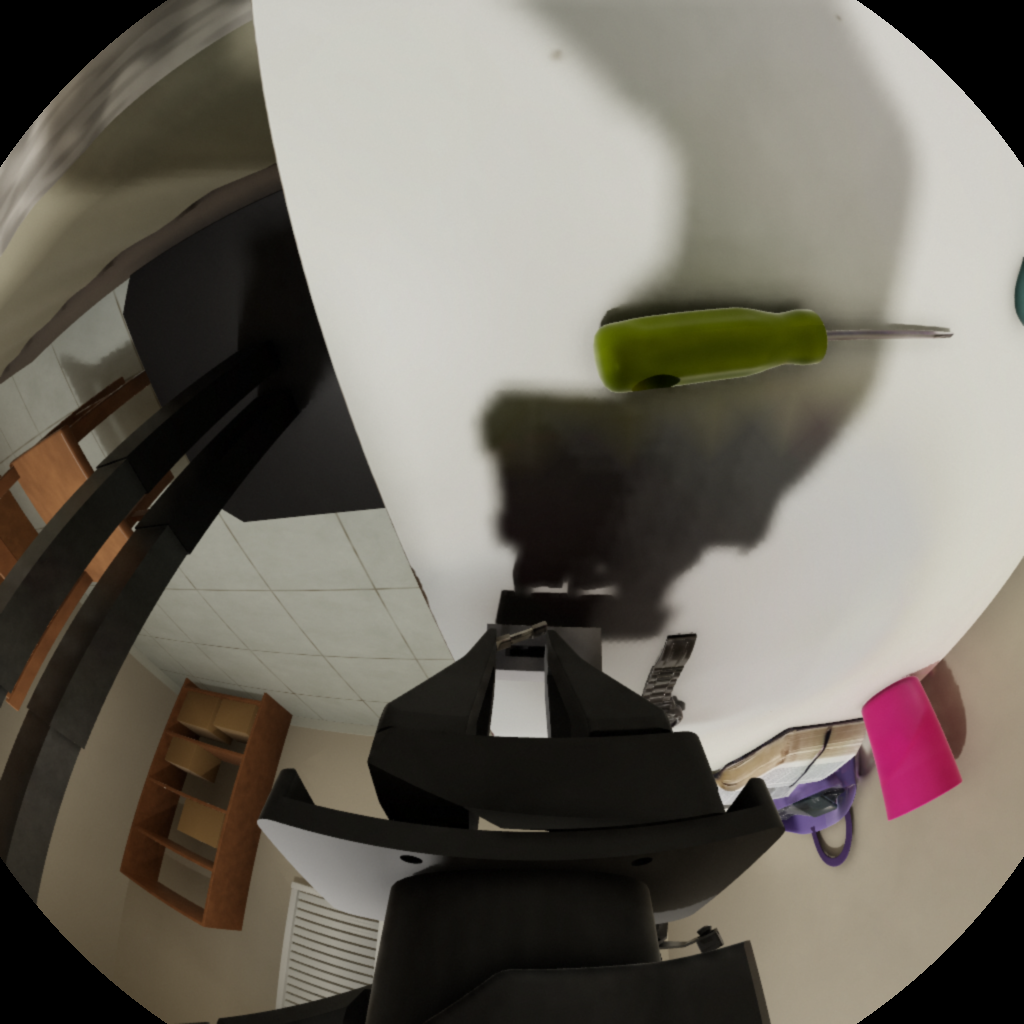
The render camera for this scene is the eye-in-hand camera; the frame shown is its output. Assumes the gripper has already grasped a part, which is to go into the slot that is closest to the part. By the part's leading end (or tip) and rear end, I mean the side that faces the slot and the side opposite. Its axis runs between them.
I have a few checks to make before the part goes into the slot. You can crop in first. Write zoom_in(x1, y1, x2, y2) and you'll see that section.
zoom_in(430, 580, 570, 720)
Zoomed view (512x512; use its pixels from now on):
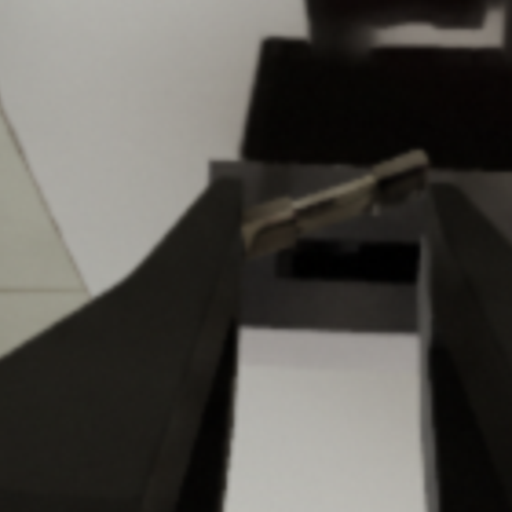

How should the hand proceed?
Swing the part's rear end 6° down in the image, pivoting on its leading end. Roll it 23° clockwise, as seen from its rear end. Shift the part 7 mm right and 4 mm down in the image. Then push it straight in.

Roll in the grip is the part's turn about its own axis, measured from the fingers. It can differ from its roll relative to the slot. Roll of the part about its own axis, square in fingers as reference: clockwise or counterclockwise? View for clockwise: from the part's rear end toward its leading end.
Counterclockwise

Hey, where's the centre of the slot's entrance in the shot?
(390, 262)

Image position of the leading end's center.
(329, 224)

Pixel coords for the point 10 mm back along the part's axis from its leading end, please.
(334, 190)

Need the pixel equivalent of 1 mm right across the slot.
9.1

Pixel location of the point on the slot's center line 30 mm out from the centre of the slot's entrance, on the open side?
(417, 193)

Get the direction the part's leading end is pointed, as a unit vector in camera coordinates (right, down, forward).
[-0.03, 0.61, 0.79]

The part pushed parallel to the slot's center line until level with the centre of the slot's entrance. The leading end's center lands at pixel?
(328, 231)
